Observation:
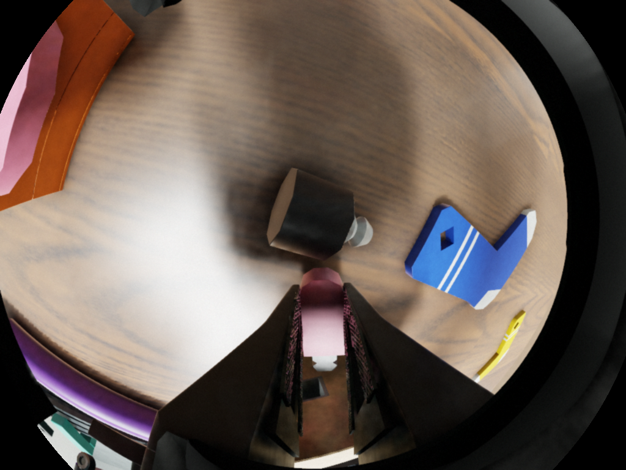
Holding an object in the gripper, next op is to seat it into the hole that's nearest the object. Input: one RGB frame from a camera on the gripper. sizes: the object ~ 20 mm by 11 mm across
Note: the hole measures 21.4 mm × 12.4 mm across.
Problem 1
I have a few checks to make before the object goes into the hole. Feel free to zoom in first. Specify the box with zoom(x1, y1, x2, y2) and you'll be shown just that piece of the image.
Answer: zoom(210, 220, 430, 440)
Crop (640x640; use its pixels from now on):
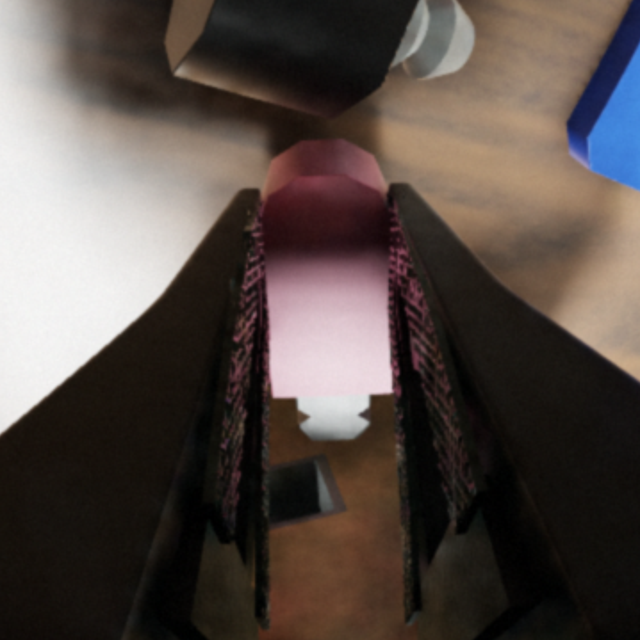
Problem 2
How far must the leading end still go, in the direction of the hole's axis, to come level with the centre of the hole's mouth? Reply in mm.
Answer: 10 mm
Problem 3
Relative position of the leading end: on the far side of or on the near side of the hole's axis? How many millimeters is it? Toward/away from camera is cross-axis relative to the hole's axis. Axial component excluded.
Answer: far side, 8 mm
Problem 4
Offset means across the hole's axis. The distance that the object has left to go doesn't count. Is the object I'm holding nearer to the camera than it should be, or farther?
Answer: It's farther than it should be.
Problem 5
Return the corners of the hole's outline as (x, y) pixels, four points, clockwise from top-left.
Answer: (208, 483), (316, 460), (334, 508), (220, 534)
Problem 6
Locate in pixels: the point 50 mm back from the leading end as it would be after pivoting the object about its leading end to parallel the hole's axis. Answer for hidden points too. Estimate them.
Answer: (326, 217)
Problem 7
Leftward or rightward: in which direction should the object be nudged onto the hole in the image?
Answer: Leftward
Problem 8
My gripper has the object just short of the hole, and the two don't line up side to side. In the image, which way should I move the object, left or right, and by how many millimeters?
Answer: Left, 13 mm
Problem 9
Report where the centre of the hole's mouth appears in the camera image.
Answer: (270, 496)
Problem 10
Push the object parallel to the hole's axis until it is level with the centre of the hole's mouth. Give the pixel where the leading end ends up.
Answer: (335, 460)
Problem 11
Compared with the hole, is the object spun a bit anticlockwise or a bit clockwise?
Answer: clockwise
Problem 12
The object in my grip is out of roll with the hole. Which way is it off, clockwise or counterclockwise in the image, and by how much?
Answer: Clockwise, by 16.1°.
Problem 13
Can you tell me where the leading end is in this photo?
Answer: (334, 431)
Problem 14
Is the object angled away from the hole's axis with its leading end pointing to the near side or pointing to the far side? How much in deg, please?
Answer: near side, 2.1°
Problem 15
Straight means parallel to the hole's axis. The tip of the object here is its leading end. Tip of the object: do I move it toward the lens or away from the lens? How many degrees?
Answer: Away from the lens, 2.1°
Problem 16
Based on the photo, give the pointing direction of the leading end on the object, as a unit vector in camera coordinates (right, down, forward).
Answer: [0.06, 0.95, 0.30]
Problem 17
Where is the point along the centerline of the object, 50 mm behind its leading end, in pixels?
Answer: (324, 210)
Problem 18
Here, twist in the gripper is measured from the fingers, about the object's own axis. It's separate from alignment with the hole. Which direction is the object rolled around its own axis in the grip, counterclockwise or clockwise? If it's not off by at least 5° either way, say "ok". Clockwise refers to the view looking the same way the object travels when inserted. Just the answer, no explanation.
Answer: ok
